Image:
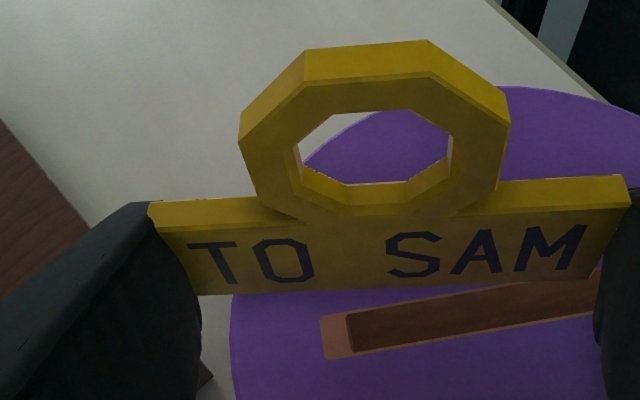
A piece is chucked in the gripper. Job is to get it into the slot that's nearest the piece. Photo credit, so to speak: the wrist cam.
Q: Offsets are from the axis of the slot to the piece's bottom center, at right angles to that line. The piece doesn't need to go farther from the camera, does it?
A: Yes, it does.
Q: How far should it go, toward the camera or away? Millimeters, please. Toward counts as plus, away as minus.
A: -8.5 mm
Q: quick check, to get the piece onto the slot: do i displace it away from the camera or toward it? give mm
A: away from the camera, 8.5 mm
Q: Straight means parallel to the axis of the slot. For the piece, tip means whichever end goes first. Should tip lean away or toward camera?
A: away
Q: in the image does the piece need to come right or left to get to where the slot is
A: right
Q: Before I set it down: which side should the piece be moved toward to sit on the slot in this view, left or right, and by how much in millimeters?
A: Right, 18.3 millimeters
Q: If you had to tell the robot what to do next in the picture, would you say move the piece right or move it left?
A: I'd say move it right.
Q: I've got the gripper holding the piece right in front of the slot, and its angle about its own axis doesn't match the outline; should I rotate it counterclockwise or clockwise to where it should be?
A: Rotate it 8° counterclockwise.
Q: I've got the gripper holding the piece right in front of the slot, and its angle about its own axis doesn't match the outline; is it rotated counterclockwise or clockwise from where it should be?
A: It's rotated 8° clockwise from where it should be.
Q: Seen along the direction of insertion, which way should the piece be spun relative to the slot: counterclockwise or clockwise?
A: It should be spun counterclockwise.
